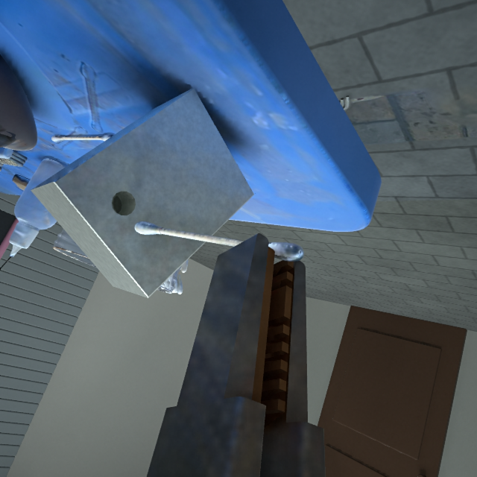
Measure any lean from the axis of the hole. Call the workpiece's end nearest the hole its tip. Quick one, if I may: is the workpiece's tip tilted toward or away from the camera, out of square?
Toward

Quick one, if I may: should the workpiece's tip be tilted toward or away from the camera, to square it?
Away

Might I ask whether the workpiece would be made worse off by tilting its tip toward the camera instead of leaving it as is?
Yes

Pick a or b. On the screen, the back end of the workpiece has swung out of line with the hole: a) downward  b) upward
a

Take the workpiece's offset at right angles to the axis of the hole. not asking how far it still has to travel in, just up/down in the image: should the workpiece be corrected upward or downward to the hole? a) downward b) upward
b

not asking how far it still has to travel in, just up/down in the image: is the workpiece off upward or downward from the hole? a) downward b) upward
a

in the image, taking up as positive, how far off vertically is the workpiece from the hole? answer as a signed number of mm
-9 mm

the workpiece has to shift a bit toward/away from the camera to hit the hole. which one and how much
toward, 3 mm

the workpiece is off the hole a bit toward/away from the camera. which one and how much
away, 3 mm

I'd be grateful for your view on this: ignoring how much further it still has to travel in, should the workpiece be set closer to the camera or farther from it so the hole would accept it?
closer
